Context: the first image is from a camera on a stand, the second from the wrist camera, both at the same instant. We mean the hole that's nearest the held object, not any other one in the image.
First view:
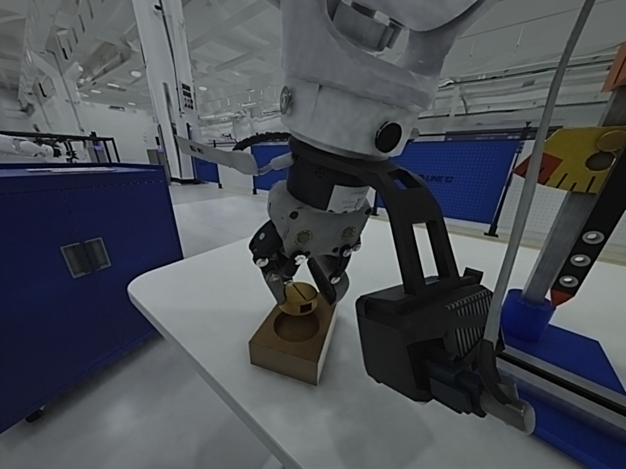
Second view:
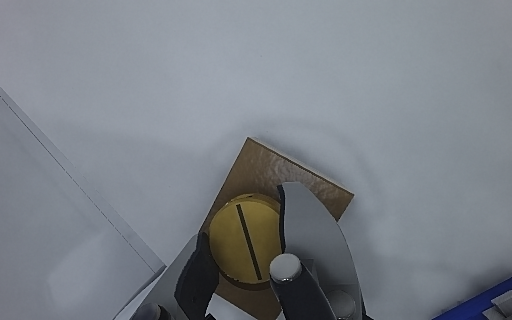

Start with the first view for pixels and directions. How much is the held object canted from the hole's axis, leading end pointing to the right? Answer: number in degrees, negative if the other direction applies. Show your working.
Leading end at [297, 304]
10 mm back along its center line: [298, 295]
If it were straight, that would be at [298, 296]
The difference has a component of 0.2 px to the right
At about 0.96 px/mm, that's 0.2 / 0.96 = 0.2 mm
Its tail end leans asin(0.2 / 10) = 1° that way, so its leading end points to the left
Final answer: -1
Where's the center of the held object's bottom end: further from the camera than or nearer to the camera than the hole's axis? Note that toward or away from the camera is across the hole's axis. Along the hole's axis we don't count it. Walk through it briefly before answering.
The first view: leading end at [297, 304], hole at [296, 323]
The second view: leading end at [253, 230], hole at [250, 253]
Let g be the gap along the axis, d the offset away from the first view's camera, and s the offset to the right in the first view
s ≈ 1.0 mm
In the first view it looks 18.6 mm out along the axis: 0.73 g + 0.69 d = 18.6
In the second view it looks -11.1 mm out along the axis: 0.5 g - 0.85 d - 0.16 s = -11.1
Solving: g = 8.6 mm, d = 17.9 mm
Final answer: further
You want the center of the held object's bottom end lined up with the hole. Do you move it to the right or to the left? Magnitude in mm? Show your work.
Leading end at [297, 304], hole at [296, 323]
Gap along the axis ≈ 8.7 mm
Pushed straight in, it lands at [297, 310]
Its miss has a component of 1.0 px to the right
Scale that way ≈ 0.97 px/mm
Offset = 1.0 / 0.97 = 1.0 mm
Final answer: 1.0 mm left
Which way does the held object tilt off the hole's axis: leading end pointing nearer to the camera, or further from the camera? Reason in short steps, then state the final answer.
Leading end at [297, 304]
10 mm back along its center line: [298, 295]
If it were straight, that would be at [298, 296]
The difference has a component of 0.4 px further from the camera
At about 0.59 px/mm, that's 0.4 / 0.59 = 0.7 mm
Its tail end leans asin(0.7 / 10) = 4° that way, so its leading end points nearer to the camera
Final answer: nearer
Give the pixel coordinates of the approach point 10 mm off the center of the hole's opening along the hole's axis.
[296, 315]
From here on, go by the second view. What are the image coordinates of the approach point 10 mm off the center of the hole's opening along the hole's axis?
[247, 262]
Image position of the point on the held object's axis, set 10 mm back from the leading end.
[250, 237]
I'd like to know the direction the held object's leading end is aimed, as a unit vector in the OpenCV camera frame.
[0.12, -0.04, 0.99]
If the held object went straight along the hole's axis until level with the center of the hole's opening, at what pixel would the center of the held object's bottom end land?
[256, 224]
